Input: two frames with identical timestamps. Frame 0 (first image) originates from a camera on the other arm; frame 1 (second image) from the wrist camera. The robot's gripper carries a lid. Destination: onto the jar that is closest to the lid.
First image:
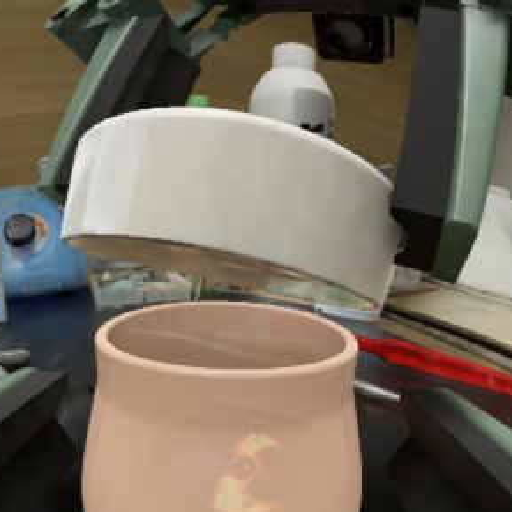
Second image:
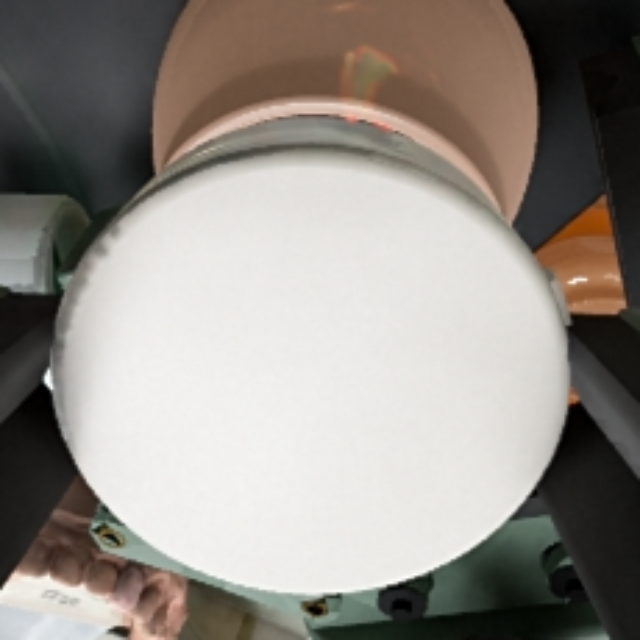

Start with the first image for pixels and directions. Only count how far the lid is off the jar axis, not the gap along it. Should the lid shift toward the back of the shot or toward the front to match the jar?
Toward the back
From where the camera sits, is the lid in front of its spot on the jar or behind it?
in front
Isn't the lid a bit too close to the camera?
Yes
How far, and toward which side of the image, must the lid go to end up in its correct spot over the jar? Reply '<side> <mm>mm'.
right 1.6mm
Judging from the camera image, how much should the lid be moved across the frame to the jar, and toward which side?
1.6 mm toward the right
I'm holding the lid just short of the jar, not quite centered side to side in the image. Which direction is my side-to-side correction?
Rightward.
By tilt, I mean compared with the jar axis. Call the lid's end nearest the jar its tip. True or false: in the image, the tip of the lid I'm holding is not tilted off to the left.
False
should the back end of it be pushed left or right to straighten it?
left
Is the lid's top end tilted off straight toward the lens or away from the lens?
Away from the lens, 12 degrees.
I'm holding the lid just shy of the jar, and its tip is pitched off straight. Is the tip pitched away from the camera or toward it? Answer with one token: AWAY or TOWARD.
TOWARD
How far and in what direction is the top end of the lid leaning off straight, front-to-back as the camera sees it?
12° away from the camera
